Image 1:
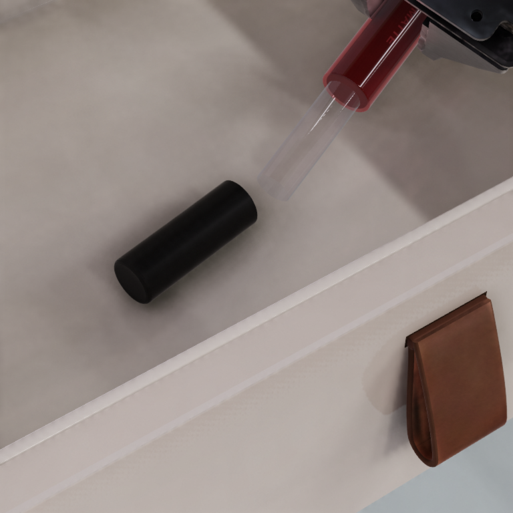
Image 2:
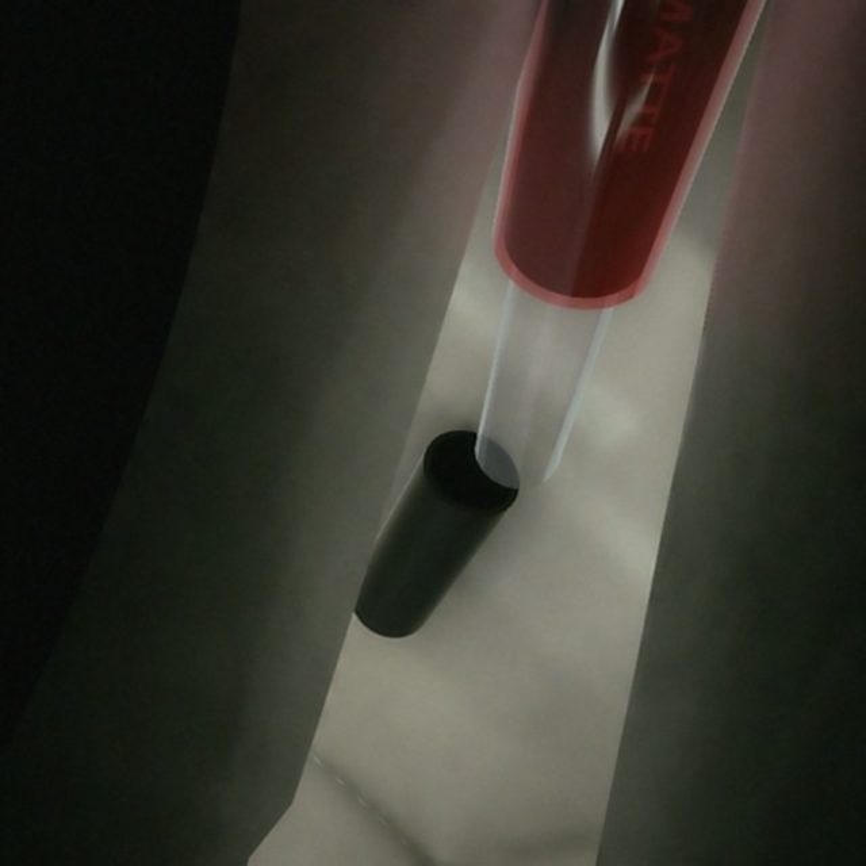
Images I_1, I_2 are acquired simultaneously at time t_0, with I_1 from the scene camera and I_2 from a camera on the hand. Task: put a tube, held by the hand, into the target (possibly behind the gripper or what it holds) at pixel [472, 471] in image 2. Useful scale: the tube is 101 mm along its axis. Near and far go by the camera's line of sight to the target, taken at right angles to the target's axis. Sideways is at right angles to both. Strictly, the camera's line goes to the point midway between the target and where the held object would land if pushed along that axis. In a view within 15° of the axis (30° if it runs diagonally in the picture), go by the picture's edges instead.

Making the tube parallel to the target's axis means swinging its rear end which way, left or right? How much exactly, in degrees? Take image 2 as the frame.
Right, 10 degrees
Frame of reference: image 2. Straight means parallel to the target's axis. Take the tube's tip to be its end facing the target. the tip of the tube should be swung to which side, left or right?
left
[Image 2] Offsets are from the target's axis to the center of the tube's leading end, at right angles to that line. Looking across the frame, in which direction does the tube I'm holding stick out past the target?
To the right.
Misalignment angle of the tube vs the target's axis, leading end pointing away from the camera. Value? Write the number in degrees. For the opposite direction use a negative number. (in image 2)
12
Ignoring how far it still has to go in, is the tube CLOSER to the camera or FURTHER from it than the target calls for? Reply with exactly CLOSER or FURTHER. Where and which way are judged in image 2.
CLOSER
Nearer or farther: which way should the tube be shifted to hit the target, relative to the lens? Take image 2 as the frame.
Farther
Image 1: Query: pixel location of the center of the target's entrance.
(239, 202)
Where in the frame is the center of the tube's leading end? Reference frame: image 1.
(272, 188)
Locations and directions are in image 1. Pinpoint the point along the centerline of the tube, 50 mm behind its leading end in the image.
(376, 52)
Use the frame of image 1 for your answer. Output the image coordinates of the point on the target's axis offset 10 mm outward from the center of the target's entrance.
(266, 181)
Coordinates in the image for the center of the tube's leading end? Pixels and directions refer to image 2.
(516, 452)
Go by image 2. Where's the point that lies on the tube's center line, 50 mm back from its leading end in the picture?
(614, 110)
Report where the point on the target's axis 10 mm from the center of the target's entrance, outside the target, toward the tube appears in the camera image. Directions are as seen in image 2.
(501, 425)
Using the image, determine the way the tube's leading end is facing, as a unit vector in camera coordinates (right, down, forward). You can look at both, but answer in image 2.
[-0.07, 0.53, 0.84]
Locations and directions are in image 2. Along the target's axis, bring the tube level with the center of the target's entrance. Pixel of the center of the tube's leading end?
(490, 491)
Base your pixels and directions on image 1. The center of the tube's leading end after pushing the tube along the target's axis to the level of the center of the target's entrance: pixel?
(248, 206)
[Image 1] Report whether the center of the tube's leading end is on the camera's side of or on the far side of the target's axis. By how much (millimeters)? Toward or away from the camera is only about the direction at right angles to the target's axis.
Camera's side, 2.7 mm
